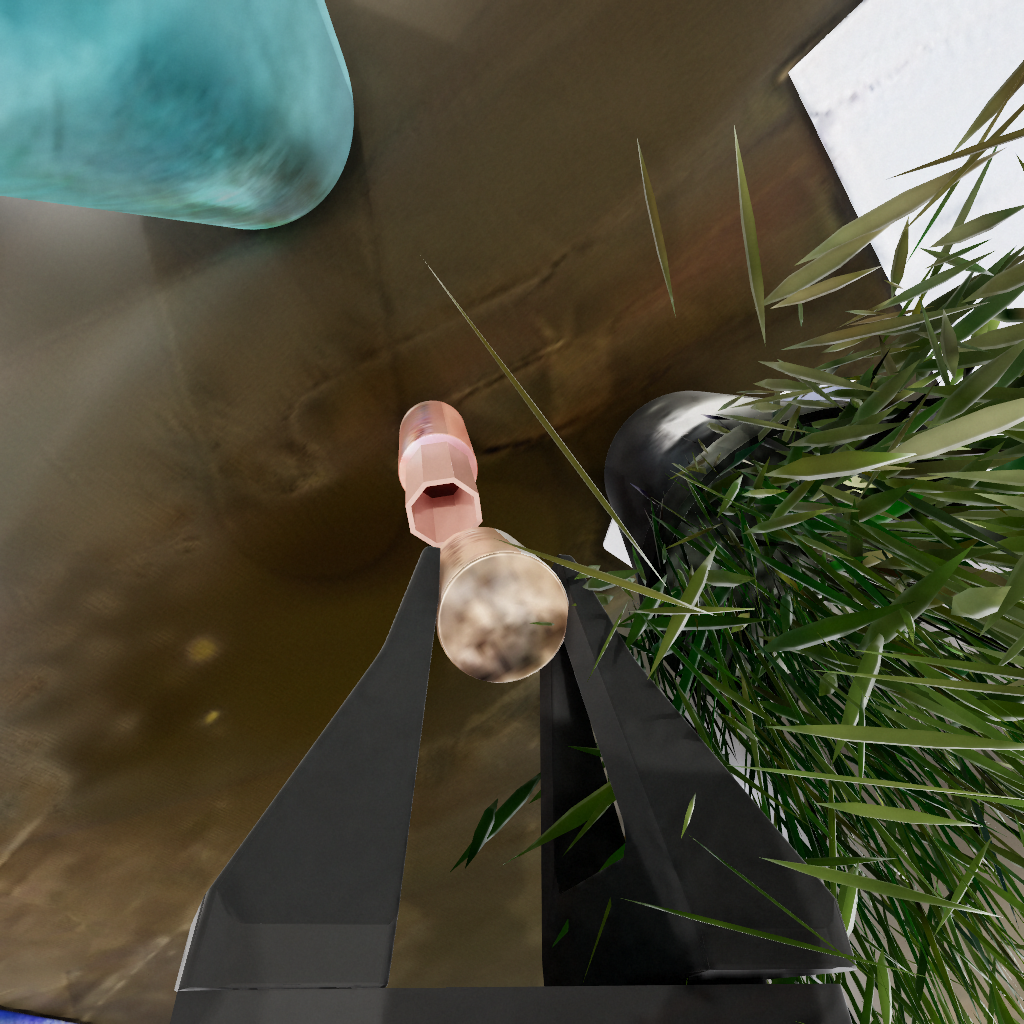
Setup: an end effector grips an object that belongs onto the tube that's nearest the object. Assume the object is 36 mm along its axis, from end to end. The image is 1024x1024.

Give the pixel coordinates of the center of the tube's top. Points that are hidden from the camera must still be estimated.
x=444, y=513

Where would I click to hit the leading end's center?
x=480, y=577

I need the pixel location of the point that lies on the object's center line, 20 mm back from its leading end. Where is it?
x=492, y=597

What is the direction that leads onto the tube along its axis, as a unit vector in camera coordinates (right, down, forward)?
[-0.16, -0.40, 0.90]

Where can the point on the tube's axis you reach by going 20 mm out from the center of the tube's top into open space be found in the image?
x=449, y=547

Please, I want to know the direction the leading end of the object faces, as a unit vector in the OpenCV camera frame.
[-0.19, -0.11, 0.98]

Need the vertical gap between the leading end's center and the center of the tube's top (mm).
16.3

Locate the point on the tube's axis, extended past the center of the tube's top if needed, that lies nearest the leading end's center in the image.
x=448, y=540

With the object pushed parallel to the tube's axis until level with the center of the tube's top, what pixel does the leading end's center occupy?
x=473, y=548

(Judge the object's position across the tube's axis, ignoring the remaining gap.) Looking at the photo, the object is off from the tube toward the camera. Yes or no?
No

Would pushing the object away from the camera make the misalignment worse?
Yes

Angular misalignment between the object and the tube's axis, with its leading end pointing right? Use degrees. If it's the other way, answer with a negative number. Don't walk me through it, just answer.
-4

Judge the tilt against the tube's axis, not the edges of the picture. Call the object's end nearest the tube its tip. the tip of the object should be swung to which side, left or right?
right

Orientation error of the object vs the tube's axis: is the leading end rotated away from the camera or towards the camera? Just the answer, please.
Away

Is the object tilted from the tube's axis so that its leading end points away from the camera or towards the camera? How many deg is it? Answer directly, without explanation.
17° away
